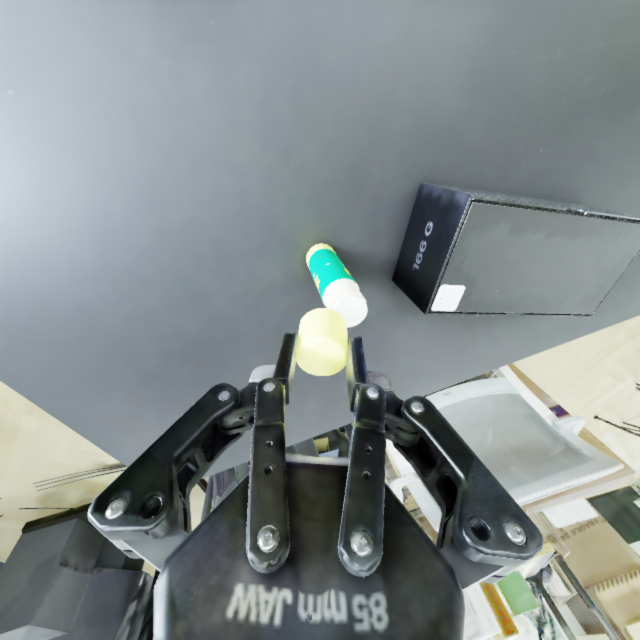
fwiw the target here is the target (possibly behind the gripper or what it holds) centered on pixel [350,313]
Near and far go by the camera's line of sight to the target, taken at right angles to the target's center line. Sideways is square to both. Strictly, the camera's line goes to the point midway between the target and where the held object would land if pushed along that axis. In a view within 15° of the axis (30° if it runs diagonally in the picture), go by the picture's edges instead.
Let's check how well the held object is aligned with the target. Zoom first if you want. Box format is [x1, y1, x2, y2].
[240, 240, 410, 410]
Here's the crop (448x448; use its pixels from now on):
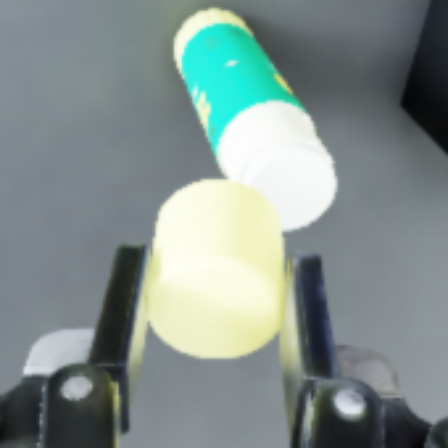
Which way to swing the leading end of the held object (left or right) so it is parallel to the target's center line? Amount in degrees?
left, 14°
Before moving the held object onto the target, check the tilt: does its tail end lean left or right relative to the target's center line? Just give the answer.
left
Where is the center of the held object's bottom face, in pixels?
[219, 230]
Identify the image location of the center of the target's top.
[291, 192]
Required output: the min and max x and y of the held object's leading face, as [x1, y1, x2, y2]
[157, 178, 281, 276]
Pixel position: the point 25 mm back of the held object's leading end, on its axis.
[215, 300]
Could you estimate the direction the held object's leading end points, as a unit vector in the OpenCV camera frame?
[0.04, -0.60, 0.80]
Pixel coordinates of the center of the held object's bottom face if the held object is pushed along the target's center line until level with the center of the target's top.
[211, 207]
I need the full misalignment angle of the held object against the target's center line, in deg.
14°
